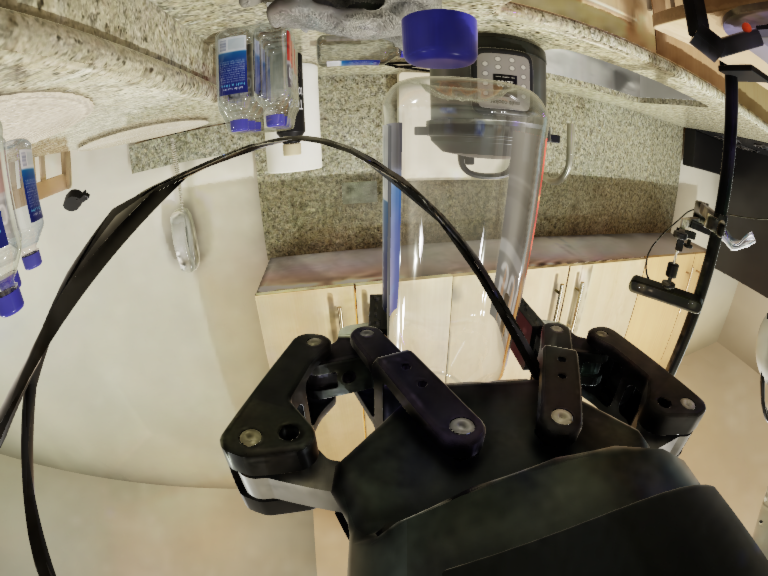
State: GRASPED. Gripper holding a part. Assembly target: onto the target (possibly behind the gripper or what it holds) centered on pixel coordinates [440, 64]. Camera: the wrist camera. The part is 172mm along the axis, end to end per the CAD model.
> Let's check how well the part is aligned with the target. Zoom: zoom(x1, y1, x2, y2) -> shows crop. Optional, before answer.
zoom(280, 0, 630, 350)
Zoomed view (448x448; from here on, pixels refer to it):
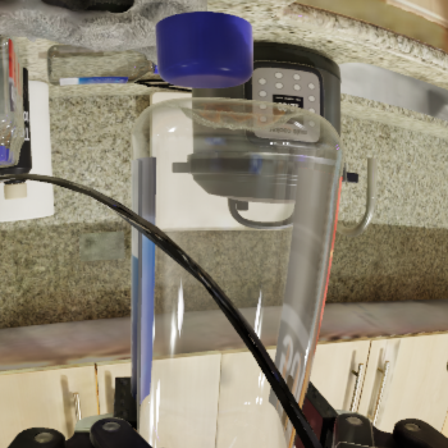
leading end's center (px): (235, 106)
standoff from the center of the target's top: 9 mm

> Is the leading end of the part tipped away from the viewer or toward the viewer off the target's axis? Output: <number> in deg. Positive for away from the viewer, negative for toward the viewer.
-4

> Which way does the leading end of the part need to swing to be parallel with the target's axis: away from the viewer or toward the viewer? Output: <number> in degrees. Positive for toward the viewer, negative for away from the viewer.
-4
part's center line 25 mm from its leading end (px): (232, 184)
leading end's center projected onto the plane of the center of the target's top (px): (235, 78)

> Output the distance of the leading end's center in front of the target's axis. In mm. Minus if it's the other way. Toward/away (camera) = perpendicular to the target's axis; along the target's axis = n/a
7

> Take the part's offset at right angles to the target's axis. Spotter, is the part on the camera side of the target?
Yes
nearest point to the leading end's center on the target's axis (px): (206, 109)
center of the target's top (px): (205, 82)

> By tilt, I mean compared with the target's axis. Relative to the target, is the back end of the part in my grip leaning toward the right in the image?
No

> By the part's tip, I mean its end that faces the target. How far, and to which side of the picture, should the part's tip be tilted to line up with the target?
3° to the left

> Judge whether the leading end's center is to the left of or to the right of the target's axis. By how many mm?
right, 9 mm
